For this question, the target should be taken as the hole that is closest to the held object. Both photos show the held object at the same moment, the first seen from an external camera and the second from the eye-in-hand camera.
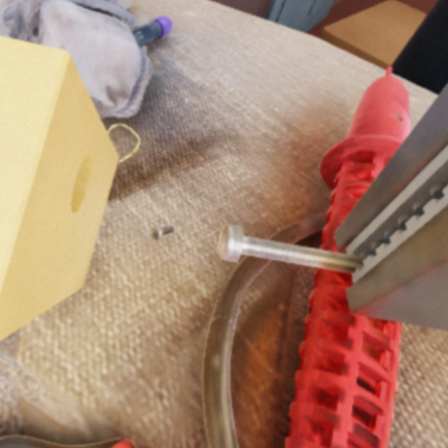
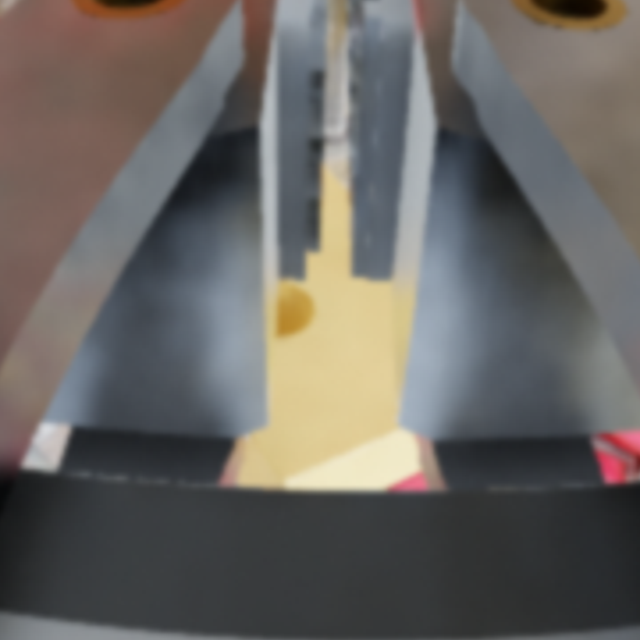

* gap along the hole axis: 30.8 mm
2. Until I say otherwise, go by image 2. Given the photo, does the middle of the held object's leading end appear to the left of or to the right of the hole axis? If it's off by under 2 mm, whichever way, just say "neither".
right
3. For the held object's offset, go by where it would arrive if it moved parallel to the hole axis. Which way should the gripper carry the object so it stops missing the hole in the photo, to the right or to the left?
It should carry it to the left.
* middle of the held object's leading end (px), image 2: [331, 151]
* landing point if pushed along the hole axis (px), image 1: [73, 201]
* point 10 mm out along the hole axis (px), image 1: [126, 196]
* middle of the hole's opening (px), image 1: [81, 184]
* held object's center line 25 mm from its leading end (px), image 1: [348, 263]
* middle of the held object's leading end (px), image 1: [220, 241]
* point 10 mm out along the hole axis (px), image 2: [281, 261]
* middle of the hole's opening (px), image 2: [274, 308]
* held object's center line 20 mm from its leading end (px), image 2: [335, 20]
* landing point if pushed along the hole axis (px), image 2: [305, 310]
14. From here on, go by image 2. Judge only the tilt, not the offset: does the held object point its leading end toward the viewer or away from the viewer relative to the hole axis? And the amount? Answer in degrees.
away, 1°
